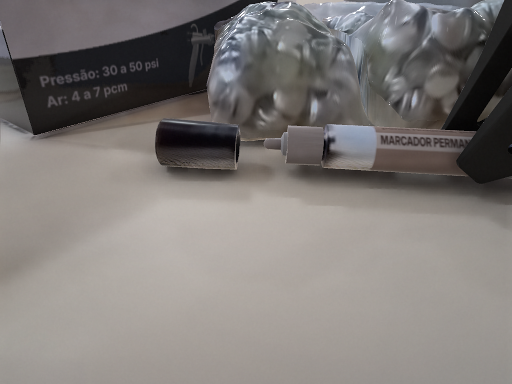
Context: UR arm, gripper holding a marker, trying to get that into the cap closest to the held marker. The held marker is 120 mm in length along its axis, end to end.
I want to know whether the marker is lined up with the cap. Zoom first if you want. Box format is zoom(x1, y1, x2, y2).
zoom(220, 80, 350, 210)
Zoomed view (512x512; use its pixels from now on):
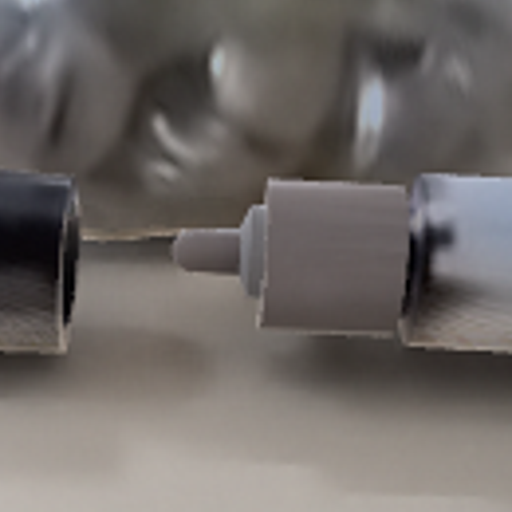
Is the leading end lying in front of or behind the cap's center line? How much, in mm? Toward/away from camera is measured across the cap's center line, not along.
Unclear from this view: somewhere between 4.0 mm in front and 11.0 mm behind. I'd look again from closer, or from another side.
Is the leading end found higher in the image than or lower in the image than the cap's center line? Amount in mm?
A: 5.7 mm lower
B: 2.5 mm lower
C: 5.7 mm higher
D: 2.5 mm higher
D
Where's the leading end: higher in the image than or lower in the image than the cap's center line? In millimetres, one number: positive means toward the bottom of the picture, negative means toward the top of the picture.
-2.5
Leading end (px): [171, 250]
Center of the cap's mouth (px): [69, 266]
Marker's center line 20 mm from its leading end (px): [362, 260]
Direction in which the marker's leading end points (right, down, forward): [-1.00, -0.06, 0.04]
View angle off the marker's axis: 88 degrees
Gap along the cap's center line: 10.6 mm
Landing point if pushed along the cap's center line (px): [71, 243]
